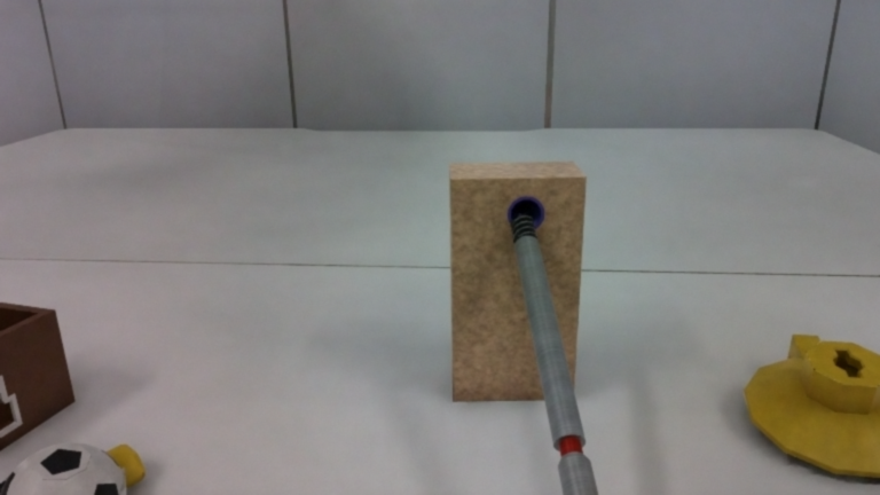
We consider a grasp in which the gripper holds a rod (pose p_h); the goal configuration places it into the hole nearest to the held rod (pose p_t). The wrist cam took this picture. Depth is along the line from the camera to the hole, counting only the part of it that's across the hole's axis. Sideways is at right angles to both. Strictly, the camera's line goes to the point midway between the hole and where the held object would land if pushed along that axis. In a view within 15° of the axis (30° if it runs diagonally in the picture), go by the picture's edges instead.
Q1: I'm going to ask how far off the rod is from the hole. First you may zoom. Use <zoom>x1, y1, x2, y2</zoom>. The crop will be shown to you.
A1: <zoom>470, 180, 590, 300</zoom>
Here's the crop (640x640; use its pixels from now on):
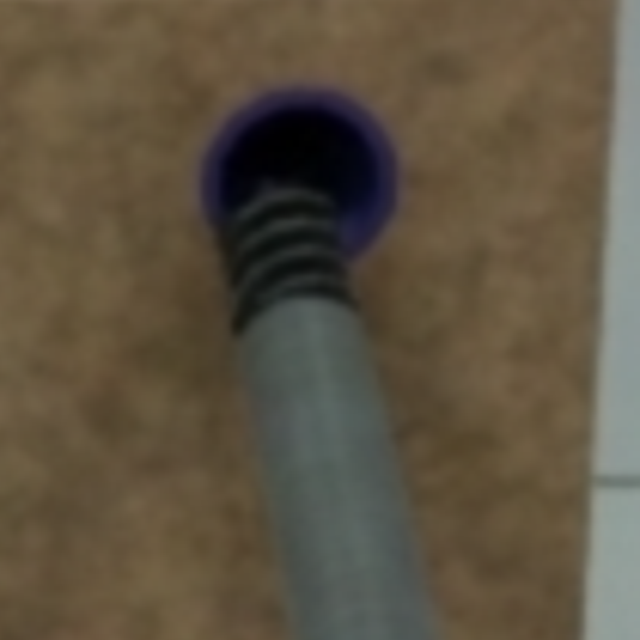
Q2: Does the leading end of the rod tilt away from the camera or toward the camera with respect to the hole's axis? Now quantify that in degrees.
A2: 22° toward
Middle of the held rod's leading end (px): [272, 209]
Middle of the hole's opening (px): [299, 183]
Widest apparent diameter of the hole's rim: 164 px
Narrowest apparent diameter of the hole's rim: 152 px
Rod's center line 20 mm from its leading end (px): [307, 371]
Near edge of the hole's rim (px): [269, 111]
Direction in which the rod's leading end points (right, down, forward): [-0.05, -0.66, 0.75]
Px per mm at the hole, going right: 12.1
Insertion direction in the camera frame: [0.00, -0.33, 0.95]
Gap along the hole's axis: 4.7 mm
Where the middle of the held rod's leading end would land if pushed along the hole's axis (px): [266, 193]
